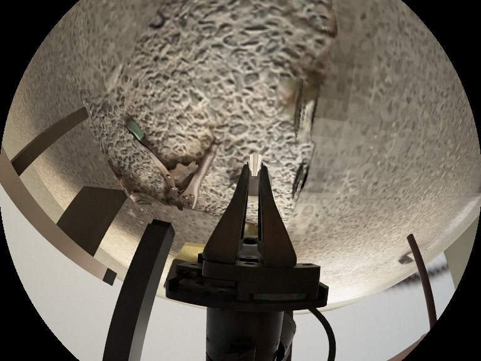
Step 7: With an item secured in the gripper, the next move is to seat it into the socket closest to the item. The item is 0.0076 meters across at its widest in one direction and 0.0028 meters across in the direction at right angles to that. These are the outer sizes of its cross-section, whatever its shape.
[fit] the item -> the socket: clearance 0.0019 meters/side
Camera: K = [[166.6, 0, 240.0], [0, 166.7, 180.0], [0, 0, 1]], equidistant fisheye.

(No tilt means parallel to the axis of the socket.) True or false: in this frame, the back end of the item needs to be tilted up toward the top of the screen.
True
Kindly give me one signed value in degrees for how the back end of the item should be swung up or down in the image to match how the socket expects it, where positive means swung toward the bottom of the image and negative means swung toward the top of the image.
-6°
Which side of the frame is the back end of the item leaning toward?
Right
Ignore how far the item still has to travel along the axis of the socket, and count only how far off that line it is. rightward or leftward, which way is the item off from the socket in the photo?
rightward
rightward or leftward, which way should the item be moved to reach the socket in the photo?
leftward
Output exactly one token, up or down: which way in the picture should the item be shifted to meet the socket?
up
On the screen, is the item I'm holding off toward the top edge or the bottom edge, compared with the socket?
bottom
